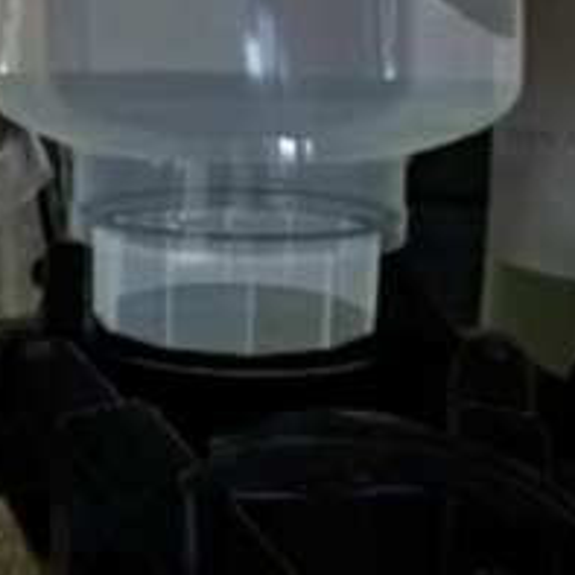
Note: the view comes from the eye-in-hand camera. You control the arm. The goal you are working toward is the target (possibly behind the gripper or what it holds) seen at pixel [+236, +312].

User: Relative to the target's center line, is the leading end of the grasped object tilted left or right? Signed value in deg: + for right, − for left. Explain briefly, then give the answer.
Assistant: Leading end at [240, 336]
10 mm back along its center line: [237, 392]
If it were straight, that would be at [237, 390]
The difference has a component of 0.0 px left
At about 5.66 px/mm, that's 0.0 / 5.66 = 0.0 mm
Its tail end leans asin(0.0 / 10) = 0° that way
=> 0

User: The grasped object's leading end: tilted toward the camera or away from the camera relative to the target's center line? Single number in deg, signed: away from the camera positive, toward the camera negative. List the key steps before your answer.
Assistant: Leading end at [240, 336]
10 mm back along its center line: [237, 392]
If it were straight, that would be at [237, 390]
The difference has a component of 1.5 px toward the camera
At about 1.93 px/mm, that's 1.5 / 1.93 = 0.8 mm
Its tail end leans asin(0.8 / 10) = 5° that way, so its leading end points away from the camera
=> 5

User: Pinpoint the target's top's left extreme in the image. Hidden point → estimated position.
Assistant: [94, 307]

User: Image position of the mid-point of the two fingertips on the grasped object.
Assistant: [223, 281]

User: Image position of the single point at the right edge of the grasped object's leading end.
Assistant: [396, 340]

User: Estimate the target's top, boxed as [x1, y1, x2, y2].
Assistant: [96, 280, 377, 355]

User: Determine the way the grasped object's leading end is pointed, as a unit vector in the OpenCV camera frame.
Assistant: [0.00, -0.99, -0.14]

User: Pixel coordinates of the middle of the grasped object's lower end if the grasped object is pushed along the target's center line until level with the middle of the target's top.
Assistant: [240, 311]
